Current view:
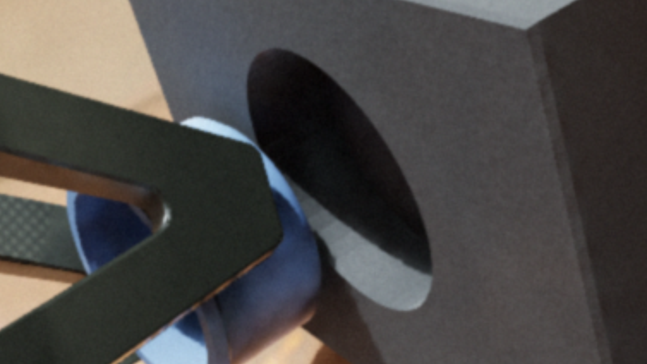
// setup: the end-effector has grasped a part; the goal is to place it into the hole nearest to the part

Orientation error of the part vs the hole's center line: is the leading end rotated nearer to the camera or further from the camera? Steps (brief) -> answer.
Leading end at [252, 215]
10 mm back along its center line: [196, 249]
If it were straight, that would be at [193, 250]
The difference has a component of 2.4 px nearer to the camera
At about 1.99 px/mm, that's 2.4 / 1.99 = 1.2 mm
Its tail end leans asin(1.2 / 10) = 7° that way, so its leading end points further from the camera
Answer: further

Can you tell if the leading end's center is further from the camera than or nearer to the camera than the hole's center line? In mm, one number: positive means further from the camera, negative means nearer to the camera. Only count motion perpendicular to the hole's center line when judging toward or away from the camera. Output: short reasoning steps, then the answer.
Leading end at [252, 215], hole at [332, 180]
Gap along the axis ≈ 2.4 mm
Pushed straight in, it lands at [266, 207]
Its miss has a component of 70.0 px further from the camera
Scale that way ≈ 2.79 px/mm
Offset = 70.0 / 2.79 = 25.1 mm
Answer: 25.1

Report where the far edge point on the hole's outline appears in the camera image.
[287, 206]

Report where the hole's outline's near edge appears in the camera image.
[389, 147]

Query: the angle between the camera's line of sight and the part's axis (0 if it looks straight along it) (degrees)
64

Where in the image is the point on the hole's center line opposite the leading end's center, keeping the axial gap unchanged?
[316, 190]
